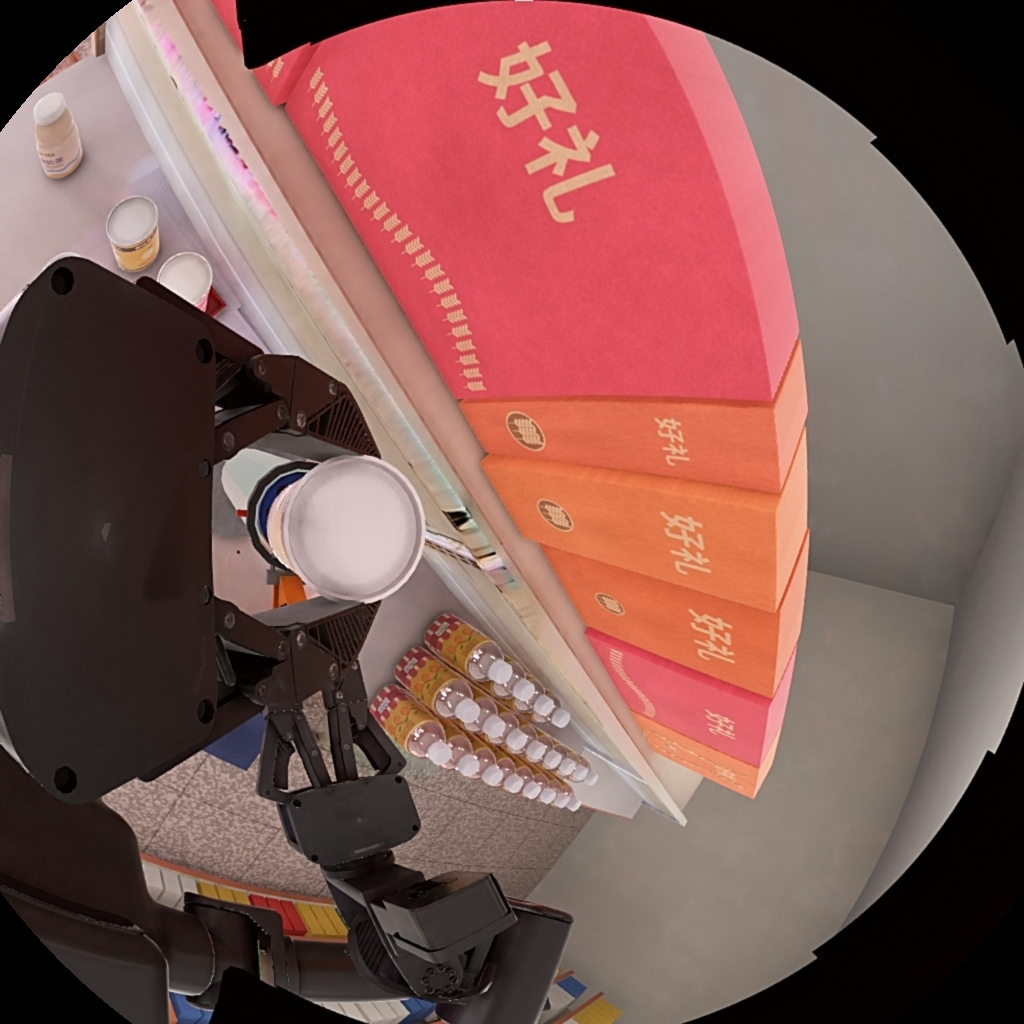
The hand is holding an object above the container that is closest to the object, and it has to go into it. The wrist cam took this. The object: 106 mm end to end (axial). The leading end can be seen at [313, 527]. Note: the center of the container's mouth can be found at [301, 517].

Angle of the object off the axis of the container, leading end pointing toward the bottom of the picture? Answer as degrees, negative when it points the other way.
+12
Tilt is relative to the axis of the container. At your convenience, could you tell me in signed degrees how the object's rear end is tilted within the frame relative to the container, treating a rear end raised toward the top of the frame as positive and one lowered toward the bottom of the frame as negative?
+12°
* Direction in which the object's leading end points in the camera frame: [-0.58, 0.02, 0.81]
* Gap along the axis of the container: 30 mm
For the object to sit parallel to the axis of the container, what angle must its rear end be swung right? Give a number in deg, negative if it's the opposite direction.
+5
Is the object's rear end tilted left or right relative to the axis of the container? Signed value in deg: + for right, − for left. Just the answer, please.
-5
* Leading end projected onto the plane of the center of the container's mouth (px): [302, 518]
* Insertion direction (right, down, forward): [-0.66, -0.17, 0.73]
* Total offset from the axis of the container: 1 mm
